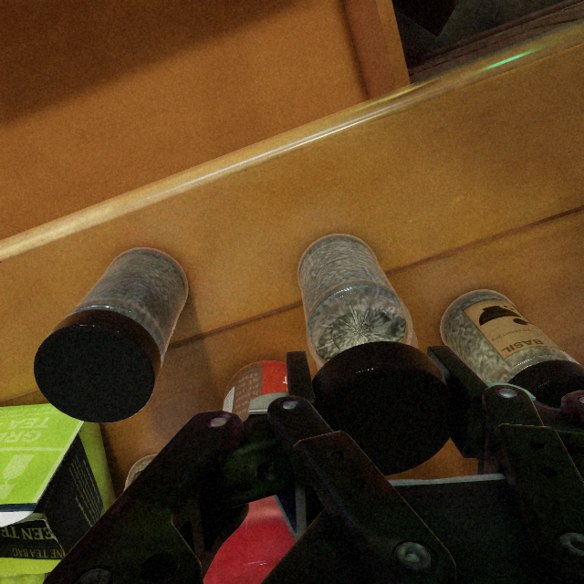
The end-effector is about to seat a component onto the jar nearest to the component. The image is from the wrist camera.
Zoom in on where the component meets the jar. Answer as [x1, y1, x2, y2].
[190, 190, 490, 490]
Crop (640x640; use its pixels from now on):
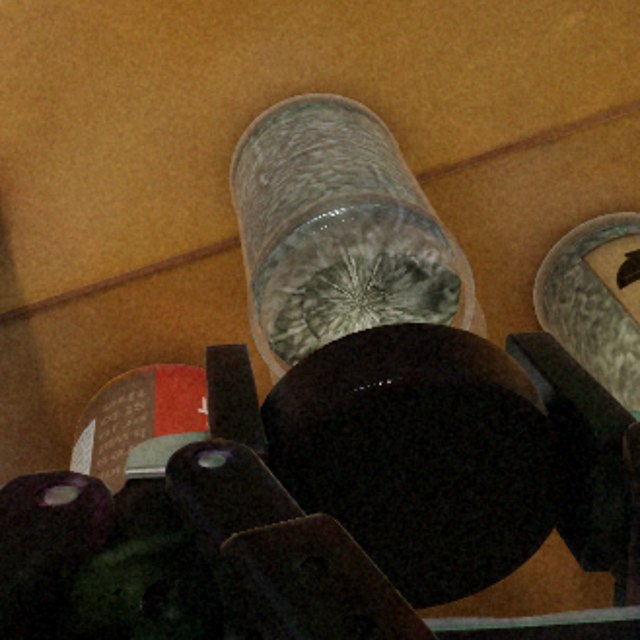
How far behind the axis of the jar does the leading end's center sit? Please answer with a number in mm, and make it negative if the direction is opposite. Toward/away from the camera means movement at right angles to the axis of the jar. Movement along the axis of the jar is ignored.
-3
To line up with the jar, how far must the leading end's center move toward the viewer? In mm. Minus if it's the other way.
-3
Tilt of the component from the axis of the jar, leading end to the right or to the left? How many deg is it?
1.4° right
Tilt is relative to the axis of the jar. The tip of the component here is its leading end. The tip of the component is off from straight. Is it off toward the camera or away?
toward
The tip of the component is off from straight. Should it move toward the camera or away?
away
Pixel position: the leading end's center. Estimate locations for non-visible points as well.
(395, 443)
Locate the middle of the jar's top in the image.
(363, 311)
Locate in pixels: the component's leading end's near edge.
(355, 330)
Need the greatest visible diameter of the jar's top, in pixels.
228
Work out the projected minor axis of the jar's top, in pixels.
194
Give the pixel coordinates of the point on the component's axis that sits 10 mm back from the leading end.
(409, 490)
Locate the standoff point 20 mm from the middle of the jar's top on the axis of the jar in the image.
(383, 367)
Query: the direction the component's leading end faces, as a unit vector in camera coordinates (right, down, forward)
[-0.05, -0.47, 0.88]
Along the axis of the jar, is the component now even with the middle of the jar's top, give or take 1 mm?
no
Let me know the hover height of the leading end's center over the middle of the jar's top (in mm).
44
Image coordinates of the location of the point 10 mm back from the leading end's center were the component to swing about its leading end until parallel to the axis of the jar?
(410, 486)
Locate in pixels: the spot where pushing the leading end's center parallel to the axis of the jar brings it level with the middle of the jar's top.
(348, 304)
